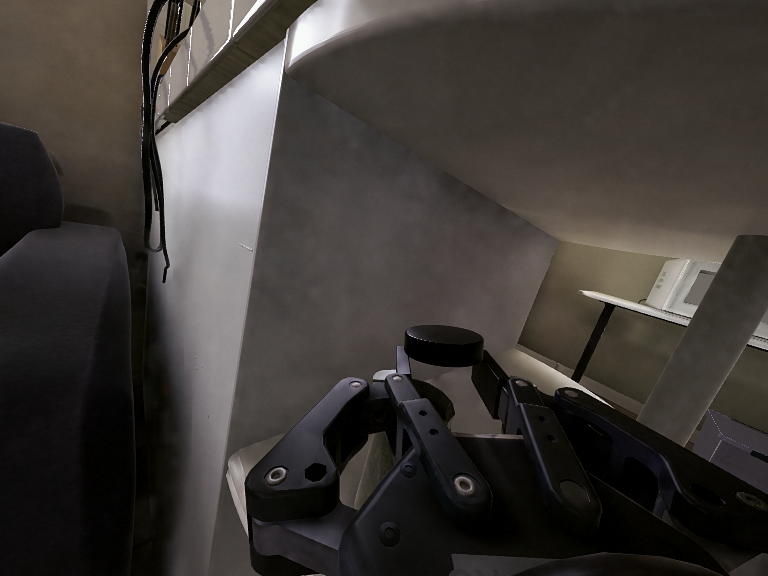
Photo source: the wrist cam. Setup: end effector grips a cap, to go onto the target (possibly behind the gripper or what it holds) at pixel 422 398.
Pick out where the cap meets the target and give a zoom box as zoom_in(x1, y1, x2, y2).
zoom_in(380, 320, 520, 460)
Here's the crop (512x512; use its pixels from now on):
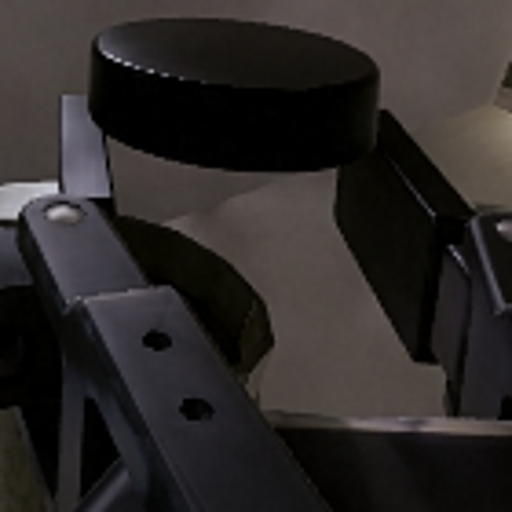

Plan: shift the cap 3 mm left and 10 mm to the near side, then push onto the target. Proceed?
No. Swing the cap's top 14° right and 4° to the near side, pivoting on its bottom. Then make that move, and push it straight on.

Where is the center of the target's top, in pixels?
(153, 287)

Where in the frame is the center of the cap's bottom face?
(227, 120)

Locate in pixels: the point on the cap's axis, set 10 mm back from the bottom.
(230, 60)

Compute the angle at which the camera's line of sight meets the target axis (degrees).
58

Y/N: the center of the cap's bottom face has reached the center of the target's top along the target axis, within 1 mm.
no

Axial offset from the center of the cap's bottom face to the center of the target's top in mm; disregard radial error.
27 mm

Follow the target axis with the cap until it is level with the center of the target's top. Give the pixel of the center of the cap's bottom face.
(179, 264)
